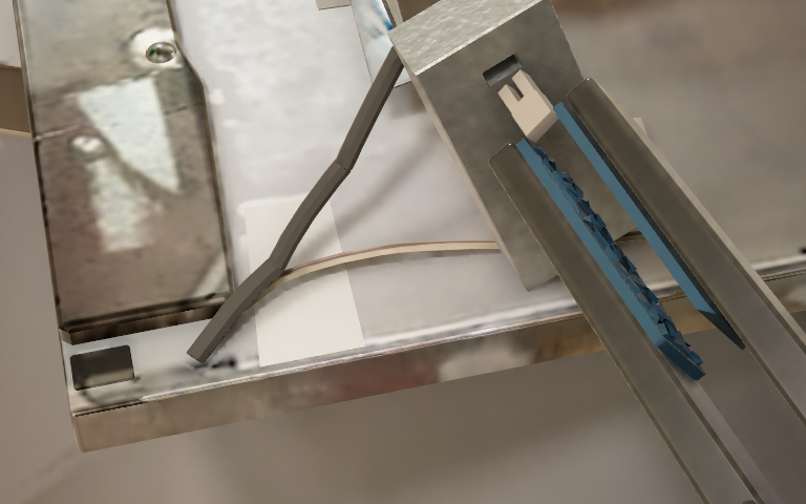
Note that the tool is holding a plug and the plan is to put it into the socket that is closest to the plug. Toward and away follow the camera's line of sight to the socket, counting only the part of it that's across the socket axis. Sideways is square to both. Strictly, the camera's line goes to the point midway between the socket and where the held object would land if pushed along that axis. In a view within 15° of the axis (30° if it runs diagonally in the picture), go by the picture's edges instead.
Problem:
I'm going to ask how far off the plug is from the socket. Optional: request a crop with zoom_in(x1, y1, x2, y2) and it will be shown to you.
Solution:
zoom_in(450, 20, 570, 140)
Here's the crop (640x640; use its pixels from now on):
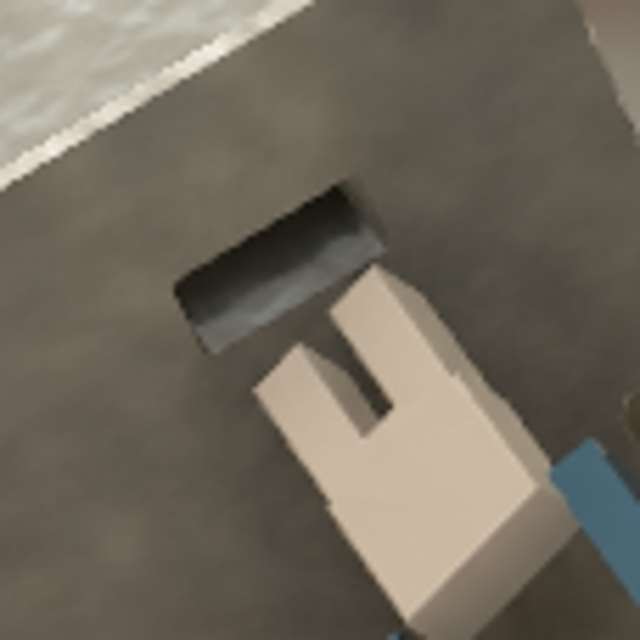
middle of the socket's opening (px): [282, 265]
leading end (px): [337, 343]
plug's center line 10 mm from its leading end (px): [459, 517]
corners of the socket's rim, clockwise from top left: [169, 284], [358, 170], [393, 246], [205, 359]
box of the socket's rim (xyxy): [169, 170, 393, 359]
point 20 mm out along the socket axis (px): [537, 620]
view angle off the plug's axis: 46.2 deg
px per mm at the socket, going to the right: 29.2
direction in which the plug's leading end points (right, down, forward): [-0.38, -0.64, 0.67]
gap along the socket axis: 2 mm
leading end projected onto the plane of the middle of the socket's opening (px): [311, 307]
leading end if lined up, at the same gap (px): [307, 301]
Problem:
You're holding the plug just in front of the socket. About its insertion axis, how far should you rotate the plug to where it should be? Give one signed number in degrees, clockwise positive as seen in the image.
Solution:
+22.4°
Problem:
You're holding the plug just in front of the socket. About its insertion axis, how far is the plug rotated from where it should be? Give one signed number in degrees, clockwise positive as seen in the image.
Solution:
-22.4°
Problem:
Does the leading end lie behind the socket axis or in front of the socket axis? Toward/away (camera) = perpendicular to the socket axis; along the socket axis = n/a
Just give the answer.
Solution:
behind
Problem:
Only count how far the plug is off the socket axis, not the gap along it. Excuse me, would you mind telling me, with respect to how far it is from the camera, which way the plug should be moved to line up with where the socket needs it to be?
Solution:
Nearer the camera
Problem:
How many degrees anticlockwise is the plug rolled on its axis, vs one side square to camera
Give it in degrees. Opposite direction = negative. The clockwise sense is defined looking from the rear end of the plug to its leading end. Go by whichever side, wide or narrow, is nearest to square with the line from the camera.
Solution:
+15.5
